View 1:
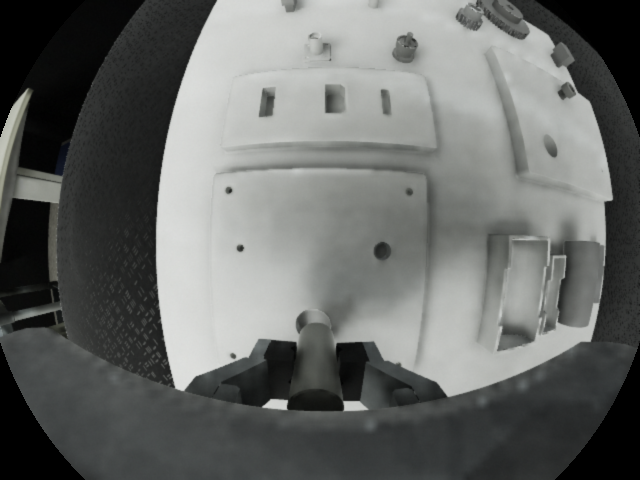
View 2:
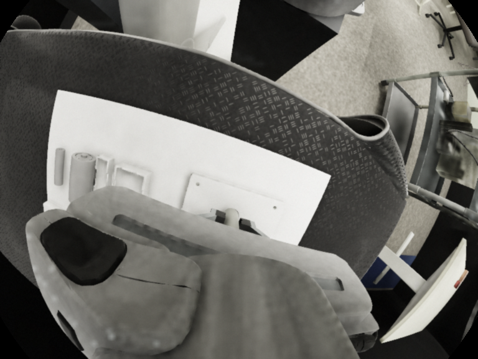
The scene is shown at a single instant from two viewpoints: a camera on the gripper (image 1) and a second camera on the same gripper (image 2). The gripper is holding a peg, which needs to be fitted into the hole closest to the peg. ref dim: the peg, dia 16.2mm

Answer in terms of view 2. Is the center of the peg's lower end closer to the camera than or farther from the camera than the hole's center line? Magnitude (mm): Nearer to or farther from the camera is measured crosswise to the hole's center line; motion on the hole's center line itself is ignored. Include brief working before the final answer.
View 2: leading end at x=230, y=214, hole at x=231, y=215
View 1: leading end at x=316, y=337, hole at x=313, y=325
Let g be the gap along the axis, d the offset away from view 2's camera, and s the offset to the right in view 2
s ≈ -0.5 mm
In view 2 it looks -0.7 mm out along the axis: 0.44 g + 0.9 d = -0.7
In view 1 it looks 5.2 mm out along the axis: 0.38 g - 0.74 d + 0.56 s = 5.2
Solving: g = 6.6 mm, d = -4.0 mm
So: closer, 4.0 mm

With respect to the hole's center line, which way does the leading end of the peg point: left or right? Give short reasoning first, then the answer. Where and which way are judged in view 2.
Leading end at x=230, y=214
20 mm back along its center line: x=230, y=222
If it were straight, that would be at x=231, y=223
The difference has a component of 1.1 px left
At about 1.02 px/mm, that's 1.1 / 1.02 = 1.1 mm
Its back end leans asin(1.1 / 20) = 3° that way, so its leading end points right
So: right

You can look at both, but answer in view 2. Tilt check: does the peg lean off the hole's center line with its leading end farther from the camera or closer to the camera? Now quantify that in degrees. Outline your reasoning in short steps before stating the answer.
If it were straight, the peg would be seen about 26° from end-on
It's seen about 23° from end-on
Its back end leans 26 - 23 = 3° closer to the camera, so its leading end points farther from the camera
So: farther, 3°
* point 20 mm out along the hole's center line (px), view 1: x=308, y=342
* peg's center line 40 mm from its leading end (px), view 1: x=315, y=391
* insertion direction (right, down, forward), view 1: [0.07, -0.01, 1.00]
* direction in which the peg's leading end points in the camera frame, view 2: [-0.03, -0.21, 0.98]
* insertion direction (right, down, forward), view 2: [-0.09, -0.26, 0.96]
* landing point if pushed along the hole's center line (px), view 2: x=230, y=212
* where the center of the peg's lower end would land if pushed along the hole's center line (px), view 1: x=317, y=332

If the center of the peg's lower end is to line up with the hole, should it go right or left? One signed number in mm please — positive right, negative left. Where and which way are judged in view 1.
-2.7

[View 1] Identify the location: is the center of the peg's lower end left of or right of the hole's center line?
right
